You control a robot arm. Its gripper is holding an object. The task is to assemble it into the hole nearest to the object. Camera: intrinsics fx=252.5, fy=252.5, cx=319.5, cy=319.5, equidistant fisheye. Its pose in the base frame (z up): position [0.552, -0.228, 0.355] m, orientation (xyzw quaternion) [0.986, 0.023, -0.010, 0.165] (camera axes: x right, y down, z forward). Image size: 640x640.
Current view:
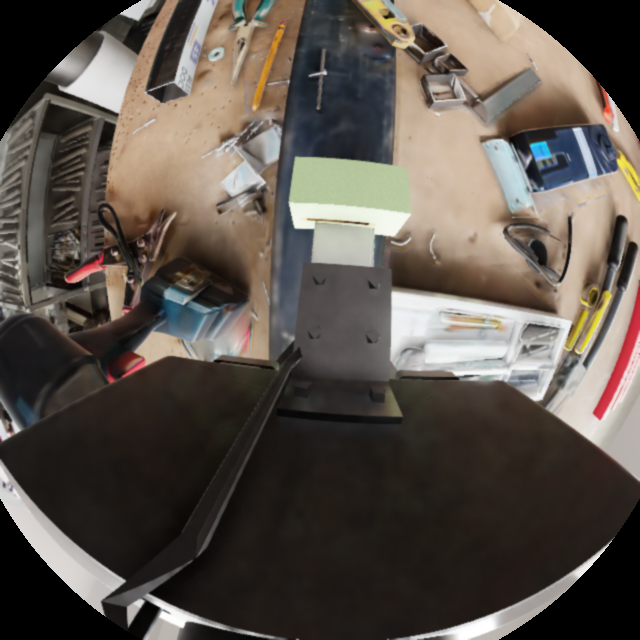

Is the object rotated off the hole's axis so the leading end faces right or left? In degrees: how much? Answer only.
0.2 deg right
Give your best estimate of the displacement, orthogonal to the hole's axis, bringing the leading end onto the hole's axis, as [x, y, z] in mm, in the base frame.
[-4.7, 0.6, 1.4]
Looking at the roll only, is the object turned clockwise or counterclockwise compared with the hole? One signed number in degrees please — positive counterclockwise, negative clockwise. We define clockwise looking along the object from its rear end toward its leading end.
2.7
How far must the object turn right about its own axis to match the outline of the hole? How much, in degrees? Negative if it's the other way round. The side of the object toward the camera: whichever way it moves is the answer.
2.7
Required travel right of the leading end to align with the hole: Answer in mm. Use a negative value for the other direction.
-4.6
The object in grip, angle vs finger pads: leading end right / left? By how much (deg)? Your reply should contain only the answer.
0.5 deg left
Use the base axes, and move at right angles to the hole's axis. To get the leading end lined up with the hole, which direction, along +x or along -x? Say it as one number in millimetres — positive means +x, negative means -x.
-4.7
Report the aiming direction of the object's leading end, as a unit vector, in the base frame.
[0.02, 0.94, -0.34]
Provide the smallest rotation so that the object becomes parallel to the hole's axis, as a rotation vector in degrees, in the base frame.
[-2, 0, 0]
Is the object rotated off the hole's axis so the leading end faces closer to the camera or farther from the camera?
closer
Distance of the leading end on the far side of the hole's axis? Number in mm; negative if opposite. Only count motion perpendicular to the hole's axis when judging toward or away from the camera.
1.7
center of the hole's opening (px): x=338, y=221
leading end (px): x=344, y=224
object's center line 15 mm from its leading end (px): x=343, y=244
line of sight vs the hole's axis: 64.0 deg
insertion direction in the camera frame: [0.07, -1.00, 0.06]
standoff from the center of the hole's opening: 1.1 mm
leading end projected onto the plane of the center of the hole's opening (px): x=344, y=222
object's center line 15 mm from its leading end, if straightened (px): x=343, y=244
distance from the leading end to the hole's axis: 4.9 mm
